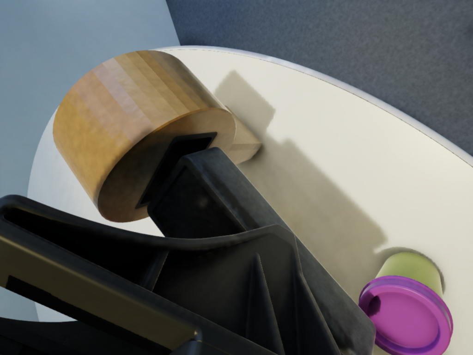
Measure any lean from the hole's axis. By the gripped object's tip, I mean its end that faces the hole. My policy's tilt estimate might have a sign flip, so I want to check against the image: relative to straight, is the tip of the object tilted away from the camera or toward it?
The tip is tilted toward the camera.
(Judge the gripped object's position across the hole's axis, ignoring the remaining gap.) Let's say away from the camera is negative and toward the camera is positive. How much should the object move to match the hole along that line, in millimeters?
-8.3 mm
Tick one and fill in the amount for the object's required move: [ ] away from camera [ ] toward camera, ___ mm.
Away from camera, 8.3 mm
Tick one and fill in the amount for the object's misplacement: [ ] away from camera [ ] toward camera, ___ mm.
Toward camera, 8.3 mm
